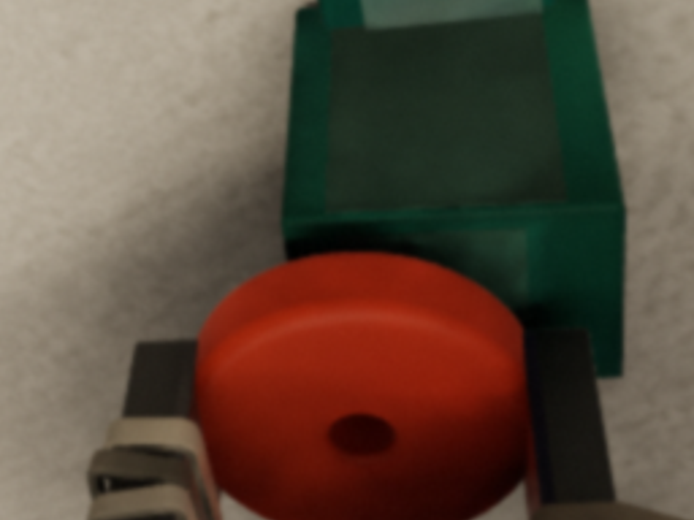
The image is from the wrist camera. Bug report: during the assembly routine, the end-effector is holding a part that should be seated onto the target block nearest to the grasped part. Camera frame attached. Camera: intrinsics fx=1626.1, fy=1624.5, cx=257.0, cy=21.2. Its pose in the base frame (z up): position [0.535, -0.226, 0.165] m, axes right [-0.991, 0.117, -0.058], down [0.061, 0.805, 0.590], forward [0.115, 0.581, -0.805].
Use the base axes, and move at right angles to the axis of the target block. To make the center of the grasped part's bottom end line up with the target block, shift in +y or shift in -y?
-y

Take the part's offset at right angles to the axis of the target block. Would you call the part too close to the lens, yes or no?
No

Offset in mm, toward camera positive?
-4 mm

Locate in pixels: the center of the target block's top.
(456, 311)

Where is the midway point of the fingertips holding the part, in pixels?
(364, 400)

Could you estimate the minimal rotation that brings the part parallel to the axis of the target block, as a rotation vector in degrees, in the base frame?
[0, -1, 0]

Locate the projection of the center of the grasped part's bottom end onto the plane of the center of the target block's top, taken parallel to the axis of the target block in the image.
(363, 336)

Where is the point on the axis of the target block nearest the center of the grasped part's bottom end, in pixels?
(458, 343)

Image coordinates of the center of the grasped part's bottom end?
(363, 368)
